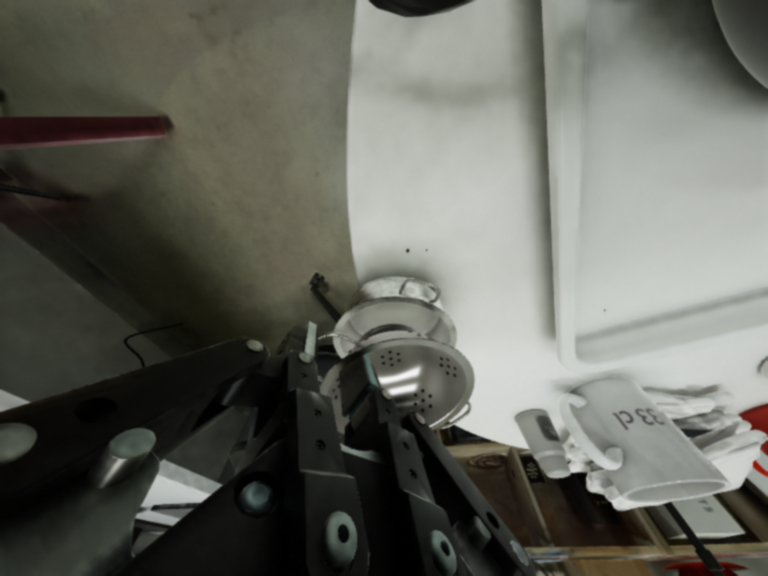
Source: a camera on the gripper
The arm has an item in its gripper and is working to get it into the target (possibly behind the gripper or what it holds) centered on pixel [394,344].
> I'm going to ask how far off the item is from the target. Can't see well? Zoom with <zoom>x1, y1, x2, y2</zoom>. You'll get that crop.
<zoom>300, 240, 520, 460</zoom>
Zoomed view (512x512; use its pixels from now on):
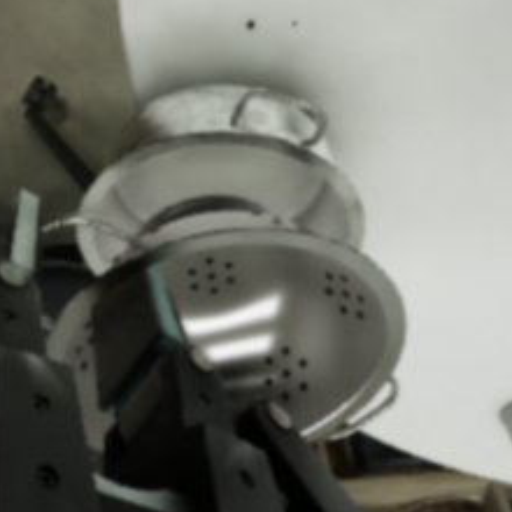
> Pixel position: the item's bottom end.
(208, 260)
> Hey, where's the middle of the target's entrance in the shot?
(219, 242)
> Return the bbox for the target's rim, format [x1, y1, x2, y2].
[90, 145, 350, 314]
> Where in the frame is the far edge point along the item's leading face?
(211, 316)
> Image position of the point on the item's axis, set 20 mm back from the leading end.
(218, 308)
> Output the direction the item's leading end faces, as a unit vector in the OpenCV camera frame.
[-0.12, -0.49, 0.87]
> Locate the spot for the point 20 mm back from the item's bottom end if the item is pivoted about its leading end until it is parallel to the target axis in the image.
(209, 314)
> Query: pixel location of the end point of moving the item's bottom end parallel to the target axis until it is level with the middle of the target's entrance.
(208, 242)
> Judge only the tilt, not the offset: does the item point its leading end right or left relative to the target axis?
left
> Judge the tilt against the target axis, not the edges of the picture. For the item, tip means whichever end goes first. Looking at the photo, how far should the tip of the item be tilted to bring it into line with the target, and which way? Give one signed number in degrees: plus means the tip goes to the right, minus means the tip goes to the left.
8°
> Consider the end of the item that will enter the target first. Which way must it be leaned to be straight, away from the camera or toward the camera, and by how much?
Toward the camera, 7°
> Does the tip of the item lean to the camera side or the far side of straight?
It leans to the far side, by 7°.
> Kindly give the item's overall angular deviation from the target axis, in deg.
11
